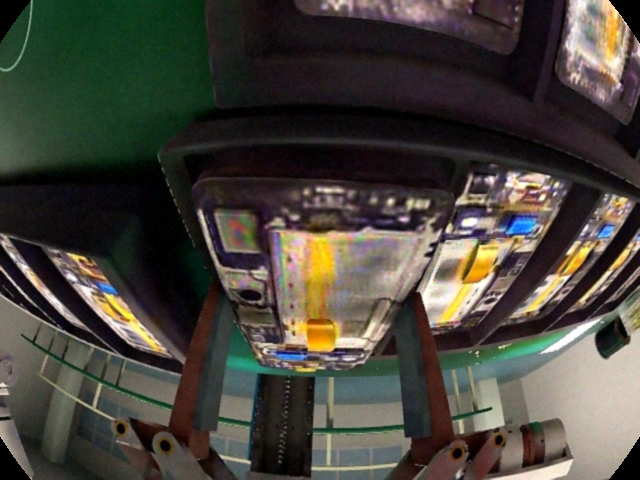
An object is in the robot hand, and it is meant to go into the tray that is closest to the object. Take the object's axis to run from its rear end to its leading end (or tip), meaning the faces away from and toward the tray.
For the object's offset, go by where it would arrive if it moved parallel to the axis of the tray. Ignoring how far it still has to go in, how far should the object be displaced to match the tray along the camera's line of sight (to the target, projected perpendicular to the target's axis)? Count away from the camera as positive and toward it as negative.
+6.7 mm
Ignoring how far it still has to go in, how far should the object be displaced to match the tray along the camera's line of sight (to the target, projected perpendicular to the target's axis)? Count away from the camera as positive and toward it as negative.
+6.7 mm
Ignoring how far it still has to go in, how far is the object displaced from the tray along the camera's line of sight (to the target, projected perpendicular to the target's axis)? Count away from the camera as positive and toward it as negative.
-6.7 mm
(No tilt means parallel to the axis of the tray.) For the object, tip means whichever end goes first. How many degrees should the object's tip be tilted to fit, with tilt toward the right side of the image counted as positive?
2°
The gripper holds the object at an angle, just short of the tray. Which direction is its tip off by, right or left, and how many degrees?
Left, 2 degrees
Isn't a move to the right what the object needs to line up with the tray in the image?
Yes
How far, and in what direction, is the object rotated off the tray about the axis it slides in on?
3 degrees clockwise
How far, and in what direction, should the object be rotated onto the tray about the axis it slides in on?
3 degrees counterclockwise
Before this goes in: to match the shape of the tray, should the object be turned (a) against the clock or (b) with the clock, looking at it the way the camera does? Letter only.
a
